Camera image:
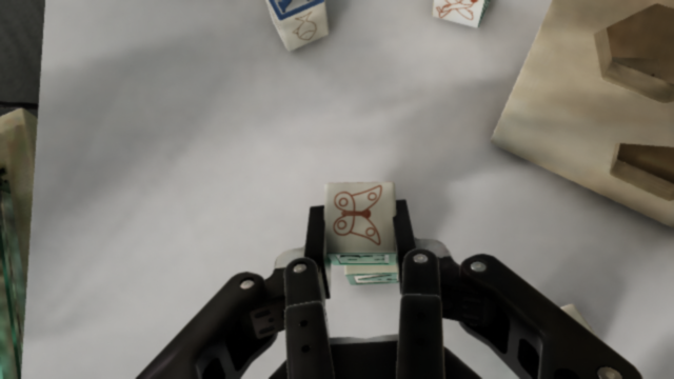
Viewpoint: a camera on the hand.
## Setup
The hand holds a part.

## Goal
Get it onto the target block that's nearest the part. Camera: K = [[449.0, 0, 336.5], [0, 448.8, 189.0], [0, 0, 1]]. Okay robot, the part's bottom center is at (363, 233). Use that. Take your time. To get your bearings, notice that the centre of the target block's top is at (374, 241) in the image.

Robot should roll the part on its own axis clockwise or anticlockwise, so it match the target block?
anticlockwise

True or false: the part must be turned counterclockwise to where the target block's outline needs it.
True

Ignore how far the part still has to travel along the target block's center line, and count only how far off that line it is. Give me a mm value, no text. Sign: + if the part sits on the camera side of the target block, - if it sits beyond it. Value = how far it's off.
-4.4

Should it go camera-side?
Yes.

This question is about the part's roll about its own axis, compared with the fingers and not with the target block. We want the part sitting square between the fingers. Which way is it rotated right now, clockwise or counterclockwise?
Right now it's rotated clockwise, by 4°.

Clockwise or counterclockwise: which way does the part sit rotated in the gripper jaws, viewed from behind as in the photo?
Clockwise

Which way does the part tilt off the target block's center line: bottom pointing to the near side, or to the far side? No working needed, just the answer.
Far side

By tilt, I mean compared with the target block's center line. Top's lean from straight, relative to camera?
2° toward the camera.
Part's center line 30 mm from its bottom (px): (360, 216)
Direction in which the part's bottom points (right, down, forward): [0.10, 0.33, 0.94]
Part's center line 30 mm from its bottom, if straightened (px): (359, 213)
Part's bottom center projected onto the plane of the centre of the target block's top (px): (363, 234)
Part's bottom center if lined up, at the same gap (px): (374, 240)
